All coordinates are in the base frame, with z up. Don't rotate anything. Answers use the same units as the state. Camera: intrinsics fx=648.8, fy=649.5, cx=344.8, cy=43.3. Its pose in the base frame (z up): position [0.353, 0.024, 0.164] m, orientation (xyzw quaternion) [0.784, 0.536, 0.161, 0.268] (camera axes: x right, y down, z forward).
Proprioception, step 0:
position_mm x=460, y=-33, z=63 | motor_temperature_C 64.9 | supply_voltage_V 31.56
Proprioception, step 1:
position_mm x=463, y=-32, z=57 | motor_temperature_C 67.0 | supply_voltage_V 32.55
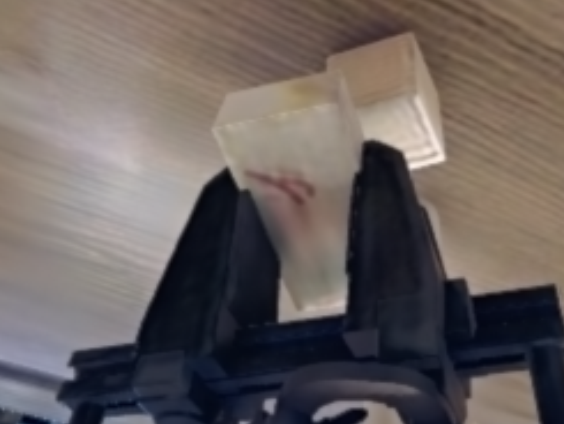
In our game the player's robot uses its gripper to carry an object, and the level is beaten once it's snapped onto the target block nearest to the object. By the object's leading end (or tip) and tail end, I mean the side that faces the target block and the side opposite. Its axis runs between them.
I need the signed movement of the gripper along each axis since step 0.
x=3, y=1, z=-6

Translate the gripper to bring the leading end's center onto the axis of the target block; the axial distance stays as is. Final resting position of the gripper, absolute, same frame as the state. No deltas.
x=477, y=-19, z=57
